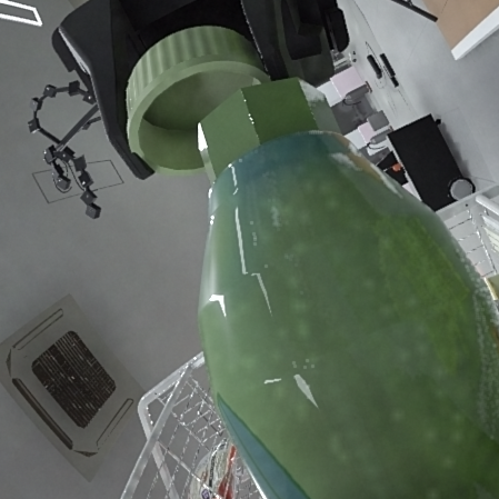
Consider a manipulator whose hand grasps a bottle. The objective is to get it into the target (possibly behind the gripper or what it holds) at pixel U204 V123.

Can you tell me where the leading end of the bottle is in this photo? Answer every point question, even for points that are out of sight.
[260, 120]
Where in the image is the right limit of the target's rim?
[269, 96]
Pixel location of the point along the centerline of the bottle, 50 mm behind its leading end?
[354, 352]
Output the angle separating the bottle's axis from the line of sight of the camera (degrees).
59 degrees
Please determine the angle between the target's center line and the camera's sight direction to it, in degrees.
44 degrees
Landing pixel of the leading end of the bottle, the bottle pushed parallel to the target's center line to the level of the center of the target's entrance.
[252, 100]
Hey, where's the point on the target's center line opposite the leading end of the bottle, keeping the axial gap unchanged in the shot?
[211, 143]
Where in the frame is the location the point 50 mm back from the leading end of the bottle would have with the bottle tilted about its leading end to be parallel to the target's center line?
[360, 344]
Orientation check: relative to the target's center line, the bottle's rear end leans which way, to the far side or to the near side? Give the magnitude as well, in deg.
far side, 12 degrees
